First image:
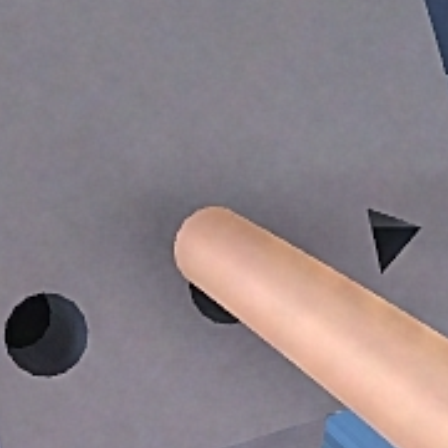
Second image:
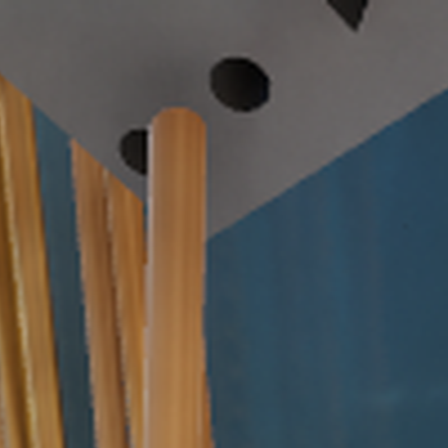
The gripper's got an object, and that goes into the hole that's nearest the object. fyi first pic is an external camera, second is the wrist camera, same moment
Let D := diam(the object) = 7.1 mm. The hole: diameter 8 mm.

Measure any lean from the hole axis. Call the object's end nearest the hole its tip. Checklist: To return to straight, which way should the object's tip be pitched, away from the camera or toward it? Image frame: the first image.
The tip should be pitched 7° away from the camera.
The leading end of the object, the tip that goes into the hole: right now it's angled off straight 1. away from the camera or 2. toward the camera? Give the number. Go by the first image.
2
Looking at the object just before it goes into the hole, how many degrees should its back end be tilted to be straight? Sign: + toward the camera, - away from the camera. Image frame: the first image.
+7°
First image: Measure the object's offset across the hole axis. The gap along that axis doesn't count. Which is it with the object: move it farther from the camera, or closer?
Move it farther from the camera, 5 mm.
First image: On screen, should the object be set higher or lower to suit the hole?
lower
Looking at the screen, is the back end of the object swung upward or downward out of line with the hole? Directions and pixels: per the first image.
downward
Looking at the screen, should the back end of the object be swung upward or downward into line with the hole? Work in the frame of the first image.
upward
